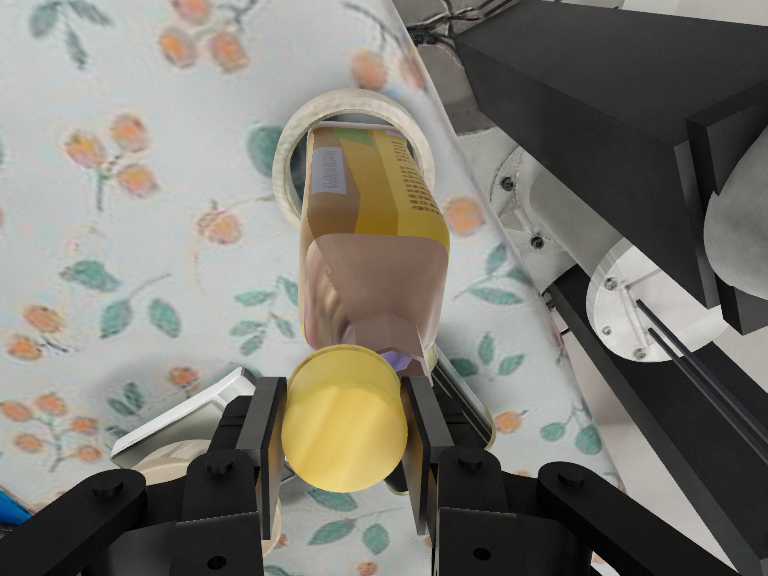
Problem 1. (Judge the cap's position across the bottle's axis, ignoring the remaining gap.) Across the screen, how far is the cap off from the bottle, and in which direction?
13 mm to the left
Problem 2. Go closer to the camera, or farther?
Farther.
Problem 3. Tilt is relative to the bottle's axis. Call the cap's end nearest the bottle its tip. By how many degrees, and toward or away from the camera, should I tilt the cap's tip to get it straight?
15 degrees, toward the camera.
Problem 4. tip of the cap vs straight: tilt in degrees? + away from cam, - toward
+15°
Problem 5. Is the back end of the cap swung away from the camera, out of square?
No
